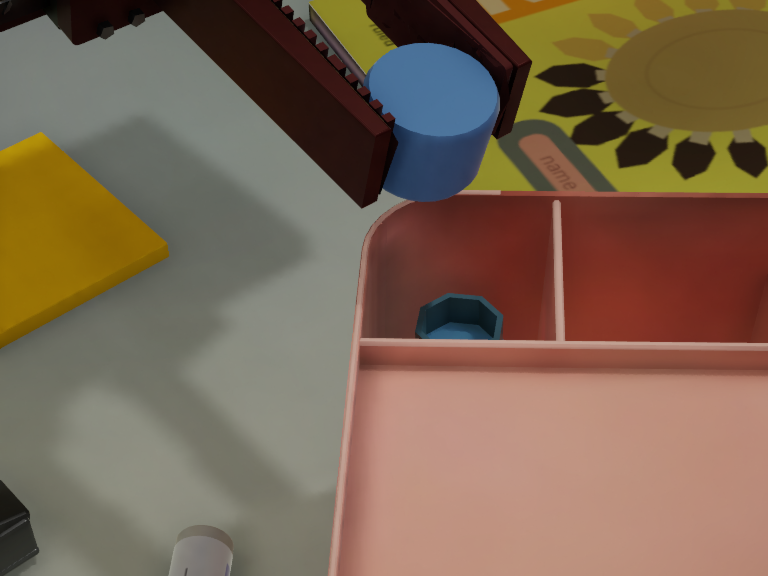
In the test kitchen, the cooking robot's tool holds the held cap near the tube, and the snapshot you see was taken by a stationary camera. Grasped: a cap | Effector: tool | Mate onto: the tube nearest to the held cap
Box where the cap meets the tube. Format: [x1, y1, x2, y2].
[150, 0, 590, 440]
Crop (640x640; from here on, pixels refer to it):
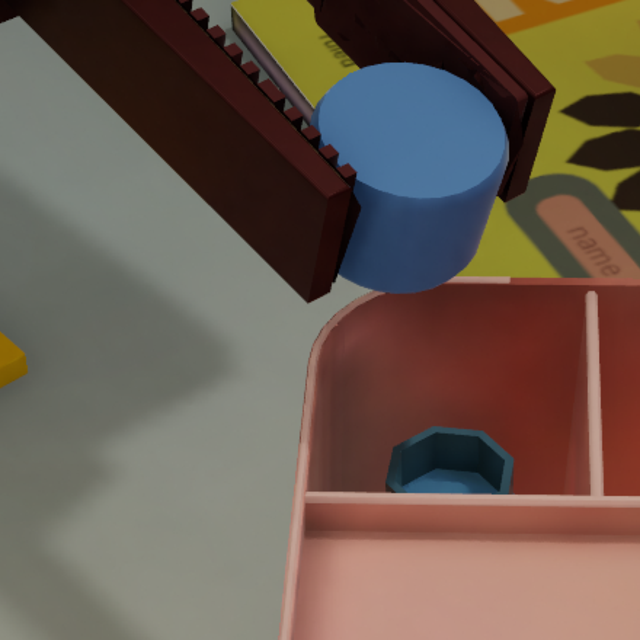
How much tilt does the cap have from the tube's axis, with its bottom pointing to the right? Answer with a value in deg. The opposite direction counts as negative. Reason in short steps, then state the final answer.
Bottom at [390, 230]
20 mm back along its center line: [411, 133]
If it were straight, that would be at [389, 118]
The difference has a component of 21.7 px to the right
At about 7.23 px/mm, that's 21.7 / 7.23 = 3.0 mm
Its rear end leans asin(3.0 / 20) = 9° that way, so its bottom points to the left
Final answer: -9
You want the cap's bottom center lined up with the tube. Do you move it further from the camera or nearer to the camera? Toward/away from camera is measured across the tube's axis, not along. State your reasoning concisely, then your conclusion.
Bottom at [390, 230], tube at [450, 470]
Gap along the axis ≈ 44.8 mm
Pushed straight on, it lands at [392, 450]
Its miss has a component of 19.4 px further from the camera
Scale that way ≈ 4.45 px/mm
Offset = 19.4 / 4.45 = 4.4 mm
Final answer: Nearer
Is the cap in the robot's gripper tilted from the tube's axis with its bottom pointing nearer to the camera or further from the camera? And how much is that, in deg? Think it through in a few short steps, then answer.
If it were straight, the cap would be seen about 51° from end-on
It's seen about 43° from end-on
Its rear end leans 51 - 43 = 8° nearer to the camera, so its bottom points further from the camera
Final answer: 8° further
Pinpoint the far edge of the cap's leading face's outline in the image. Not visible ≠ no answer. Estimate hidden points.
[393, 167]
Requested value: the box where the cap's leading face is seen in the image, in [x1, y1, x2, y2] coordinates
[303, 166, 476, 297]
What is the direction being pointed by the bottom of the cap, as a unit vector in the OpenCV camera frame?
[-0.12, 0.60, 0.79]
